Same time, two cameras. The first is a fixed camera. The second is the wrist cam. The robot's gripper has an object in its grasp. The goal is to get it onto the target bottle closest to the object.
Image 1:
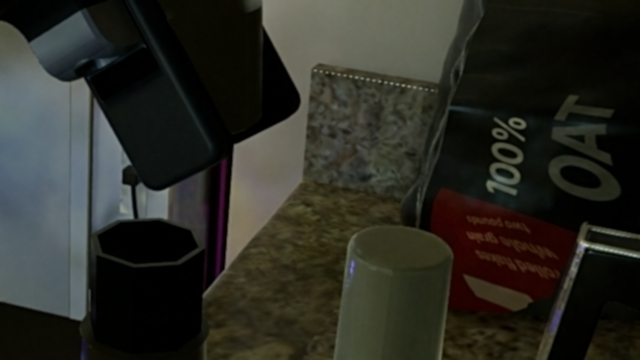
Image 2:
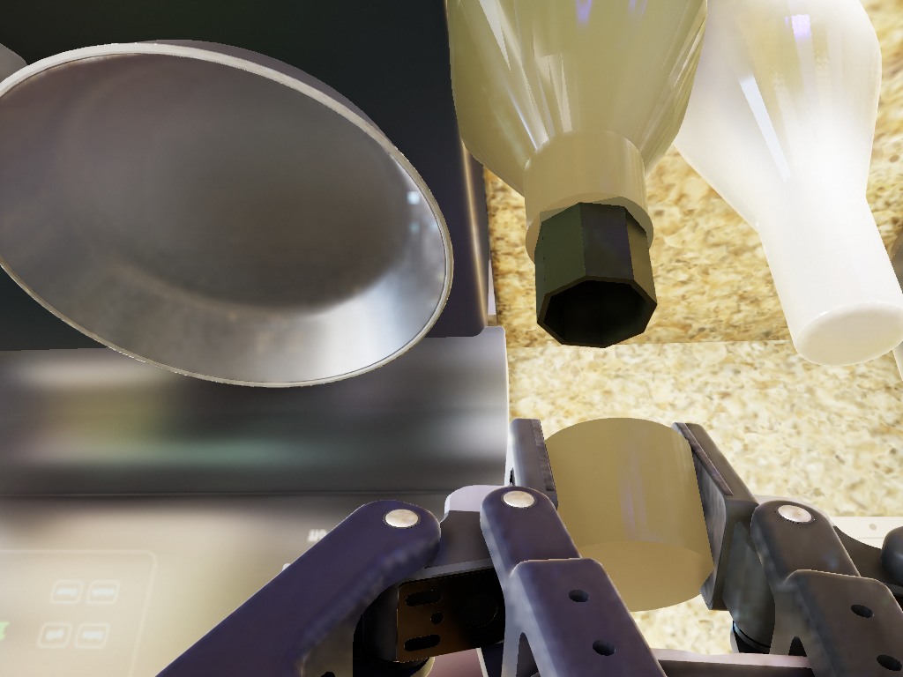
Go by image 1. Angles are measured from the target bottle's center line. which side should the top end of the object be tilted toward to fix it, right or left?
right
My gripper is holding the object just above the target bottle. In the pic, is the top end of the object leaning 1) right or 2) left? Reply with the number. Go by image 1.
2
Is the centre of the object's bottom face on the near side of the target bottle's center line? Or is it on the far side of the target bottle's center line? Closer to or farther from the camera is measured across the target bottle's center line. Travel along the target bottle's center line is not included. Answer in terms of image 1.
Near side
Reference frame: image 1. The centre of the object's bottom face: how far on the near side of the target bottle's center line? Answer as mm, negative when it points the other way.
2.1
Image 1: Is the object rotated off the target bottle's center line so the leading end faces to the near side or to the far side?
Near side
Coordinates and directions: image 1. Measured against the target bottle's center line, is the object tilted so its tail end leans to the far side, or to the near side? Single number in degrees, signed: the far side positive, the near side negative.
2
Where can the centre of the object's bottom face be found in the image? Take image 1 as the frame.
[189, 116]
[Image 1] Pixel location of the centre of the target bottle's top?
[147, 241]
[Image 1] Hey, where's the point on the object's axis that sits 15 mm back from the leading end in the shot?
[187, 49]
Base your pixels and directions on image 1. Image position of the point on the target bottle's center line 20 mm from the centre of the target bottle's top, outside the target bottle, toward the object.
[149, 160]
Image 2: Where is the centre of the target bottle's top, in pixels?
[595, 314]
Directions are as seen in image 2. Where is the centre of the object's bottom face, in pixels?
[611, 459]
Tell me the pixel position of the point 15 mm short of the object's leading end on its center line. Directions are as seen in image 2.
[618, 527]
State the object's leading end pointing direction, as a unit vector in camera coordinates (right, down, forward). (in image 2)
[0.04, -0.76, 0.65]
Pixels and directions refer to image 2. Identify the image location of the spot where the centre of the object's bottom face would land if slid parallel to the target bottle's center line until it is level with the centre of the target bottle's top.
[599, 336]
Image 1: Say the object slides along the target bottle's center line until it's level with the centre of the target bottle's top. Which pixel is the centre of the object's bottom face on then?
[183, 246]
